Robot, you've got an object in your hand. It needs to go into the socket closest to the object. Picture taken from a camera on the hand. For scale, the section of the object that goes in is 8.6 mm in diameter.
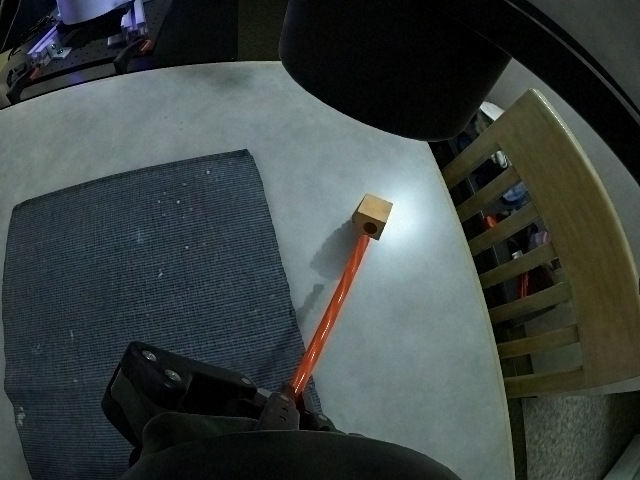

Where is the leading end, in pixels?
(365, 238)

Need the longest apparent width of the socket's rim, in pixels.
15 px

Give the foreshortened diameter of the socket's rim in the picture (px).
11 px

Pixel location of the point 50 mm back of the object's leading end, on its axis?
(347, 278)

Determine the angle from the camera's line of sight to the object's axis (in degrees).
41.6 degrees

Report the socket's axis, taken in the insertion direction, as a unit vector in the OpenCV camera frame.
[0.38, -0.63, 0.67]

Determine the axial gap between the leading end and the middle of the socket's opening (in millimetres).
12.9 mm

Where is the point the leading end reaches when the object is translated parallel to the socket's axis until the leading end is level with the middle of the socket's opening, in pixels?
(369, 229)

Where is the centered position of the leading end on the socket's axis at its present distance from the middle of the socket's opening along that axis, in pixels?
(366, 237)

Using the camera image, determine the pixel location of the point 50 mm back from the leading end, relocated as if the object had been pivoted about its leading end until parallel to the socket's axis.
(346, 279)

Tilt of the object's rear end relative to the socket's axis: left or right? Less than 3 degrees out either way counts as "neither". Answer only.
neither

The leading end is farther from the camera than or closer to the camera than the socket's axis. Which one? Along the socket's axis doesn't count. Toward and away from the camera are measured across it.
Farther

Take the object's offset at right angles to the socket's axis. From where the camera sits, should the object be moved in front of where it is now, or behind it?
in front

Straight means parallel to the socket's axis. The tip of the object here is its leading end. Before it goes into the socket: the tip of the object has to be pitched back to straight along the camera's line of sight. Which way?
Toward the lens
